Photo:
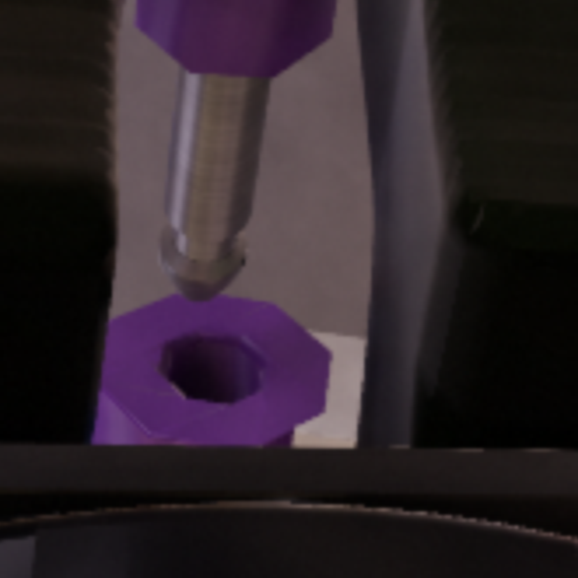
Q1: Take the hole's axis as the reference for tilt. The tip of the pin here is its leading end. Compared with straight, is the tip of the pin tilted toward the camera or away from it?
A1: The tip is tilted 19° away from the camera.
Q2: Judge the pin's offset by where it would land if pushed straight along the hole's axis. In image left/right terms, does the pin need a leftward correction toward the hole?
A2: No
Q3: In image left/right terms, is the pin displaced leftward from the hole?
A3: Yes
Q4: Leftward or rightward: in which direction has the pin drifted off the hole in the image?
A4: Leftward
